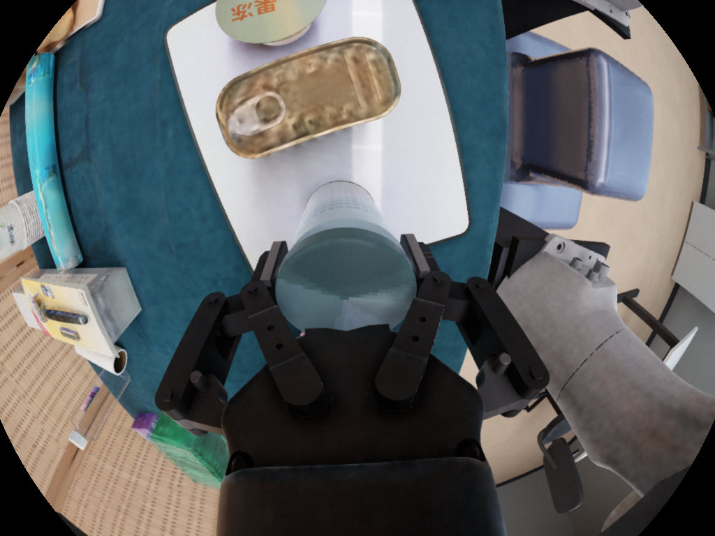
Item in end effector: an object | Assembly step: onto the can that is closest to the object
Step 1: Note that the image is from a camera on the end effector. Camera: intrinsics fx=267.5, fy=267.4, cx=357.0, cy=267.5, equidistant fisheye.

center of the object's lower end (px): [345, 286]
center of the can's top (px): [347, 279]
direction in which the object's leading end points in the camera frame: [-0.06, -0.61, 0.79]
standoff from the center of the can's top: 8.0 mm
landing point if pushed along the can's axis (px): [345, 278]
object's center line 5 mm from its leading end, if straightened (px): [346, 291]

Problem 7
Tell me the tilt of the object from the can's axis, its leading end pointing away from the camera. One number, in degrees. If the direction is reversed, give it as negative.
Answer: -11

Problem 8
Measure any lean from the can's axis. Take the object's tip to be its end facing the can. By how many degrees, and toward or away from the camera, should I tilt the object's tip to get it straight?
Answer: 11 degrees, away from the camera.

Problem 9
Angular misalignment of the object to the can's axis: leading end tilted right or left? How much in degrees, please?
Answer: right, 2 deg

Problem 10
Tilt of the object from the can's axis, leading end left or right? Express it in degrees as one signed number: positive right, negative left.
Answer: 2

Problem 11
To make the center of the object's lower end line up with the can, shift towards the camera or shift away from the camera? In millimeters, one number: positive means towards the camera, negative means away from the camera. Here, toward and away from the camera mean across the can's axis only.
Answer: -0.5
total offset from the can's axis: 1.2 mm
